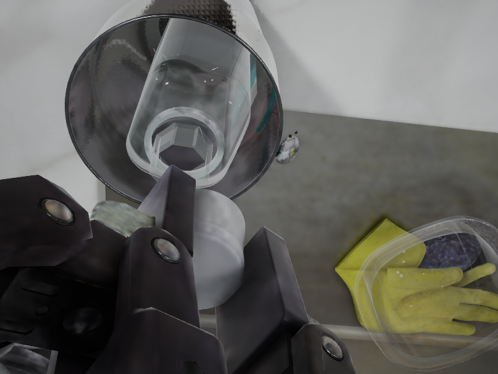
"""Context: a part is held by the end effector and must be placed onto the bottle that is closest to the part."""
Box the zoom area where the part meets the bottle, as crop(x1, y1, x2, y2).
crop(100, 110, 280, 290)
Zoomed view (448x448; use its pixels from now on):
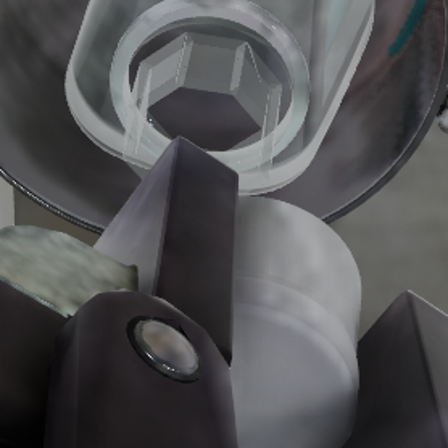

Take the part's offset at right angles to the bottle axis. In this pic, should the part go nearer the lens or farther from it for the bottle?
Nearer

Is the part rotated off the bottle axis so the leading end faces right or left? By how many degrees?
1° right

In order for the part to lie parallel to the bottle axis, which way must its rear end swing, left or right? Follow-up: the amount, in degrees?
1° right

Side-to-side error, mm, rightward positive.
7.8 mm

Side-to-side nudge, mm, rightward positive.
-7.8 mm

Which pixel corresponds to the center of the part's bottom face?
(250, 287)

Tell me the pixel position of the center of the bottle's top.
(199, 144)

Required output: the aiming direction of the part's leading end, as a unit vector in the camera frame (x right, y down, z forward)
[0.02, -0.54, 0.84]

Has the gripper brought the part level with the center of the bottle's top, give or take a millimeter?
no

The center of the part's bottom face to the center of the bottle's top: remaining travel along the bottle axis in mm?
20.4 mm

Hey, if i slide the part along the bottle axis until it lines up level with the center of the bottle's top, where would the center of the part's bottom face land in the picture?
(262, 181)
